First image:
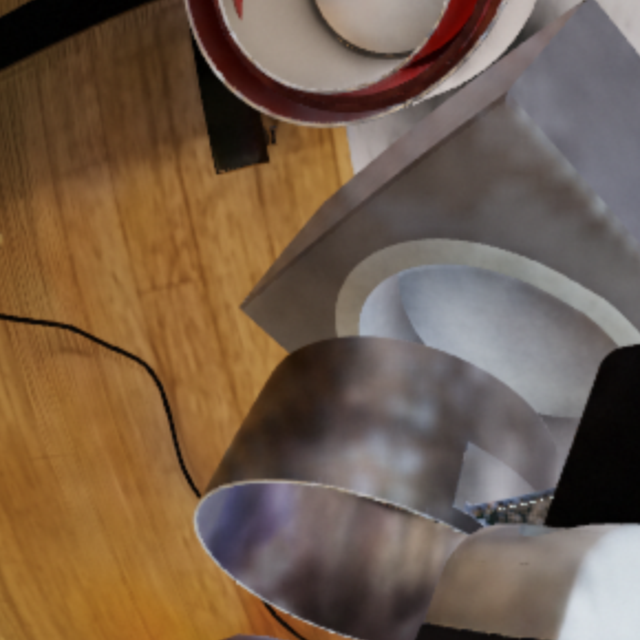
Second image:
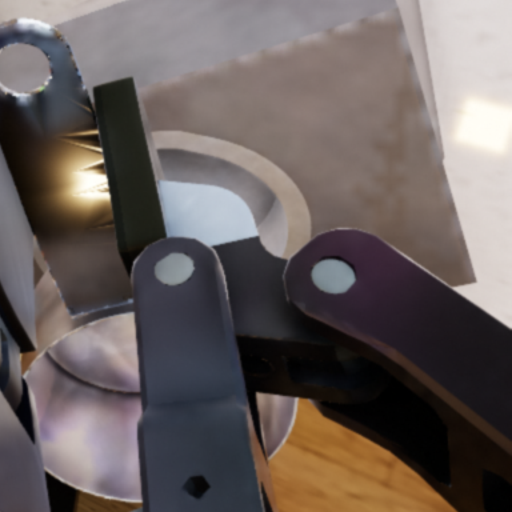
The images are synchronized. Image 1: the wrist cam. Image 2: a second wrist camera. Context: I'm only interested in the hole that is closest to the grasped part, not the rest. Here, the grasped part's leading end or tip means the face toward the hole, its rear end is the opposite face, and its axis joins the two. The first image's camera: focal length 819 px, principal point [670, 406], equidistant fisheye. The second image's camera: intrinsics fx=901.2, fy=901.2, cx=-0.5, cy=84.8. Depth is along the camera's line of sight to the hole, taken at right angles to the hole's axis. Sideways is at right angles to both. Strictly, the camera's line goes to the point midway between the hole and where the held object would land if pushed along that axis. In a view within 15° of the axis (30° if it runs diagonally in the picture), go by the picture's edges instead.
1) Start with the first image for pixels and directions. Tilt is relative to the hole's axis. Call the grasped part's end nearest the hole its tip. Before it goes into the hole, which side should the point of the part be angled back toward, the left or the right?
It should be angled back toward the right.
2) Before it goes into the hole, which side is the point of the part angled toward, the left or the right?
It's angled toward the left.
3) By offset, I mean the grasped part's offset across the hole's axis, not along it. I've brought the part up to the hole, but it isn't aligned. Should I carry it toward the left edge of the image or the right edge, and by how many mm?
The right edge, 9.3 mm
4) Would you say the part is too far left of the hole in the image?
Yes
